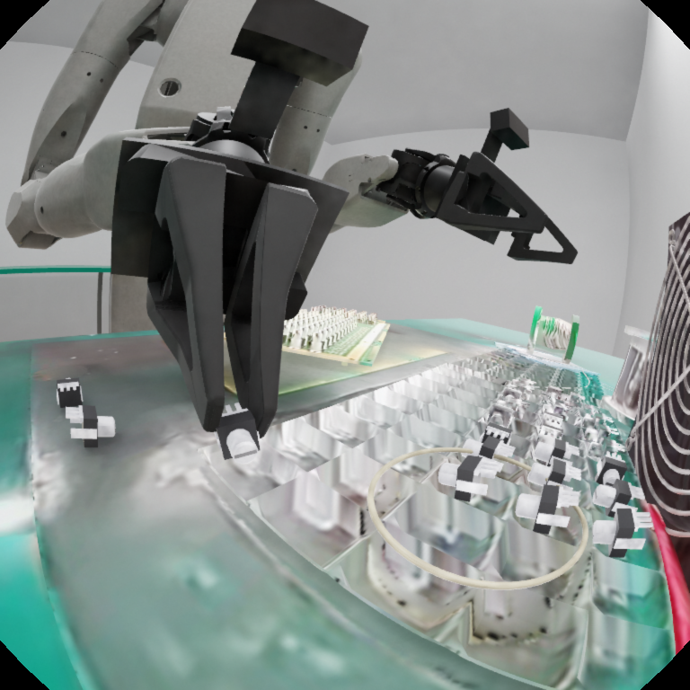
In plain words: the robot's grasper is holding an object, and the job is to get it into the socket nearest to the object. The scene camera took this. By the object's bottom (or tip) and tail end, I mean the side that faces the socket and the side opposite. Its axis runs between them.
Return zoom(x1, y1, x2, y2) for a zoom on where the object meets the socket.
zoom(140, 360, 350, 570)
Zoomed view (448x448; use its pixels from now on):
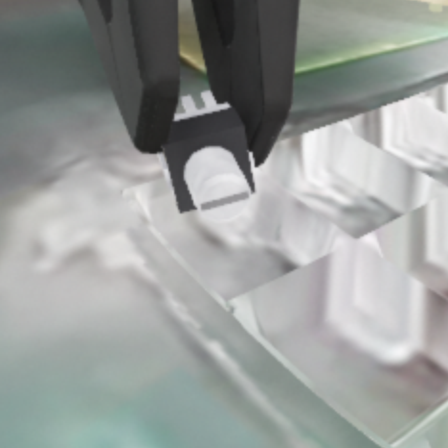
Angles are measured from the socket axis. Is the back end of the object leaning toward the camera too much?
Yes
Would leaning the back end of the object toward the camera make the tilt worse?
Yes
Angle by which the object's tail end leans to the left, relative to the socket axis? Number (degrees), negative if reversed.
10.3
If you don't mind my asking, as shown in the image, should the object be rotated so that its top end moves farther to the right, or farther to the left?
Its top end should move 10.3° farther to the right.
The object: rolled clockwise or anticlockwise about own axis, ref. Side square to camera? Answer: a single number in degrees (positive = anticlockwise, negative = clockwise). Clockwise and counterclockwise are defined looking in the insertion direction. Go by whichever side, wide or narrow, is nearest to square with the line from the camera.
6.8
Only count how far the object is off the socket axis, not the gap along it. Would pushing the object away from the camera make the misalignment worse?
Yes
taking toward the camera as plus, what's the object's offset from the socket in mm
-2 mm
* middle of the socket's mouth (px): (233, 218)
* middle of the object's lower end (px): (213, 192)
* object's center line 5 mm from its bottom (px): (205, 158)
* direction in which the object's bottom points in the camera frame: [0.01, 0.95, 0.32]
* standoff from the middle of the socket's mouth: 3 mm
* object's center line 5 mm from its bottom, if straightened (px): (213, 157)
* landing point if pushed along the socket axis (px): (213, 210)
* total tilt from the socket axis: 11.1°
